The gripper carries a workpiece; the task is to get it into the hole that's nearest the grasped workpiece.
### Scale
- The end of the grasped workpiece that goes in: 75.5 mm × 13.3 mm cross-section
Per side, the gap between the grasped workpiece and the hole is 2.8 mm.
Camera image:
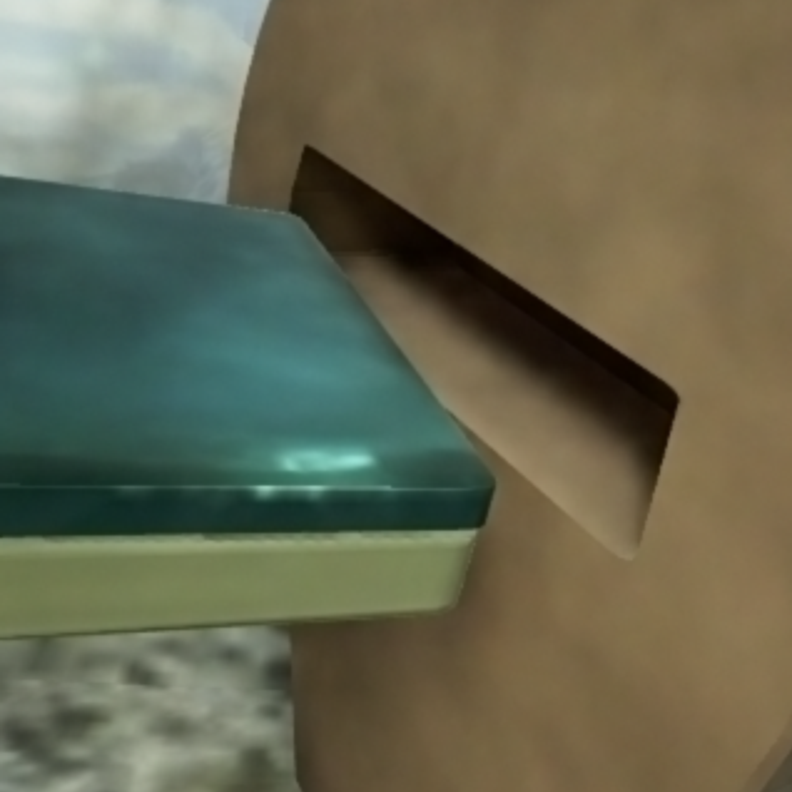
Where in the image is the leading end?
(365, 367)
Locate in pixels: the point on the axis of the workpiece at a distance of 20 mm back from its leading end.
(175, 355)
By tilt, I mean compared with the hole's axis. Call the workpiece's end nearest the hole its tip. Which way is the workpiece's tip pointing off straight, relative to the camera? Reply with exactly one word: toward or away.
toward
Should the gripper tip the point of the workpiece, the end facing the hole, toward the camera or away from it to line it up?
Away from it
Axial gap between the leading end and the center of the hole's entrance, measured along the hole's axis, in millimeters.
9.8 mm
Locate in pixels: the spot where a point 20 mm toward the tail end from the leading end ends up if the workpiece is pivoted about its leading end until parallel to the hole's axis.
(183, 383)
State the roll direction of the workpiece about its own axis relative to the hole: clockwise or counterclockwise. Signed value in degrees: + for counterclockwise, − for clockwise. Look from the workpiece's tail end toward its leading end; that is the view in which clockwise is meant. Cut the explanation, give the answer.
1
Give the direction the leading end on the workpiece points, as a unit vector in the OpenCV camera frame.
[0.83, 0.11, 0.54]
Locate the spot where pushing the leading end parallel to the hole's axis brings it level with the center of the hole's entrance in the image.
(441, 360)
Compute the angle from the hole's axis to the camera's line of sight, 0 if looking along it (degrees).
58
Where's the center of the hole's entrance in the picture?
(434, 313)
